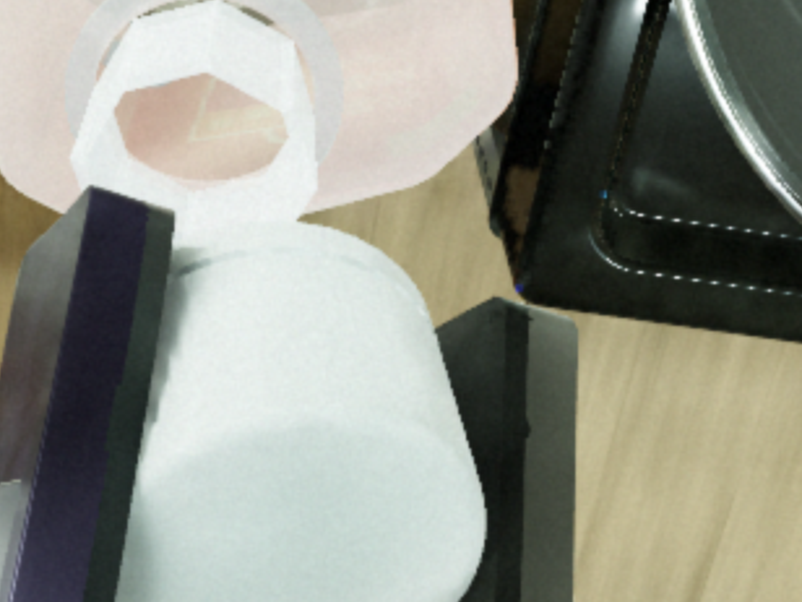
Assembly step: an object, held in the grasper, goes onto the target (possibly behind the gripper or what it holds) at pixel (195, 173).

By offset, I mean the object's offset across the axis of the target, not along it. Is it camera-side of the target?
No.
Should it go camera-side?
Yes.
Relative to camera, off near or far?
Far
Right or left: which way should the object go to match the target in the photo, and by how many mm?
Left, 8 mm
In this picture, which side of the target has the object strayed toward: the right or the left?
It has strayed toward the right.
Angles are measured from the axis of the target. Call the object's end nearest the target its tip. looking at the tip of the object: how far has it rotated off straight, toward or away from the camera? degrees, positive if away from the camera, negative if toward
-5°
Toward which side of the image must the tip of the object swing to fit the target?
Right
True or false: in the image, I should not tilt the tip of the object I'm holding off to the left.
True
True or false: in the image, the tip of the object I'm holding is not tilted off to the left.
False
